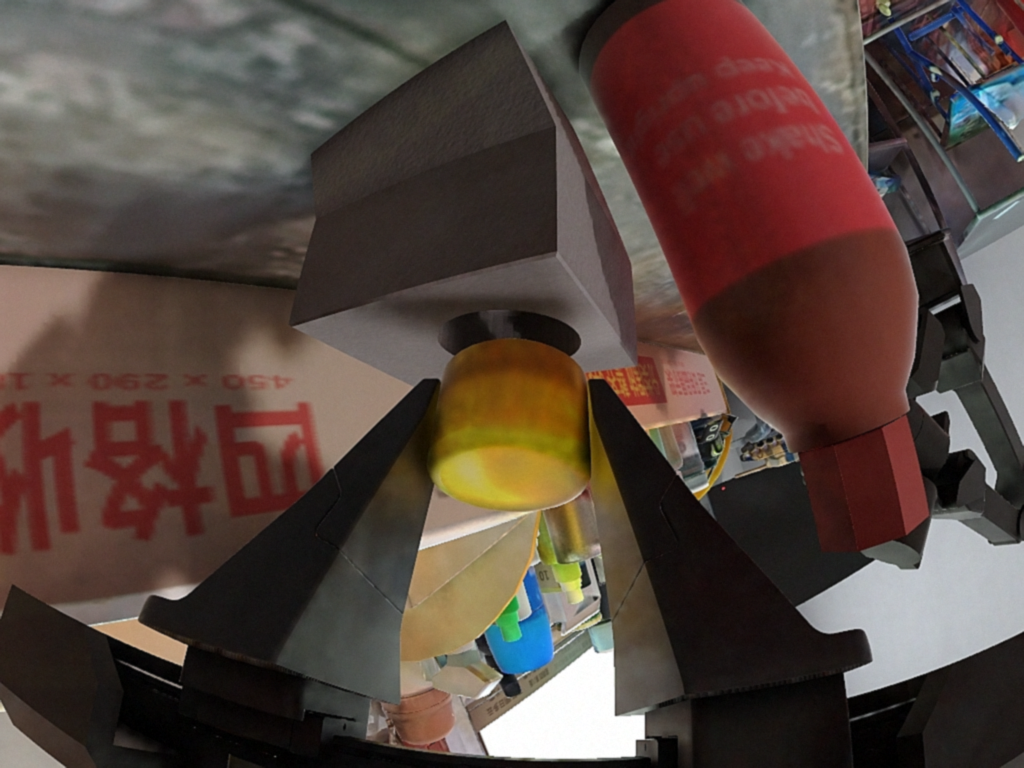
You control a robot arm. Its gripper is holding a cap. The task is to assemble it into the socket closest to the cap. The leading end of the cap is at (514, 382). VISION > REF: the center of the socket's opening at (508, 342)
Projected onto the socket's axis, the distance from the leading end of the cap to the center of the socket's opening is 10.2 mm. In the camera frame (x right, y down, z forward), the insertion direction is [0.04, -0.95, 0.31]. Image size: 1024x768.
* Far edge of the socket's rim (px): (508, 367)
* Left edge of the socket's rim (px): (437, 339)
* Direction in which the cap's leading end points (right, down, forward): [0.06, -0.78, 0.62]
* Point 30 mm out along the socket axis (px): (502, 465)
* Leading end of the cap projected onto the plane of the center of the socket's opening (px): (516, 342)
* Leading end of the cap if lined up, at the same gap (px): (506, 382)
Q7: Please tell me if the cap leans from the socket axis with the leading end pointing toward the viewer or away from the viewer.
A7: Away
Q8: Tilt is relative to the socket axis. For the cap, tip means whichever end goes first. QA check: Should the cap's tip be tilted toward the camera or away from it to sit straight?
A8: The tip should be tilted 20° toward the camera.
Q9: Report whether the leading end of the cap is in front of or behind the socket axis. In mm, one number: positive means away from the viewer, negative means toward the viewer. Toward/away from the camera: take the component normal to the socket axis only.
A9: -0.2
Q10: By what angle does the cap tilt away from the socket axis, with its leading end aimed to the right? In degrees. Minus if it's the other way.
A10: 1
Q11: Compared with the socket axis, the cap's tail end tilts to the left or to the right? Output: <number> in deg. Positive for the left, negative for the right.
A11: 1
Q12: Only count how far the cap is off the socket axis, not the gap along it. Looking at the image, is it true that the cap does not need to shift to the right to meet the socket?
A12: Yes
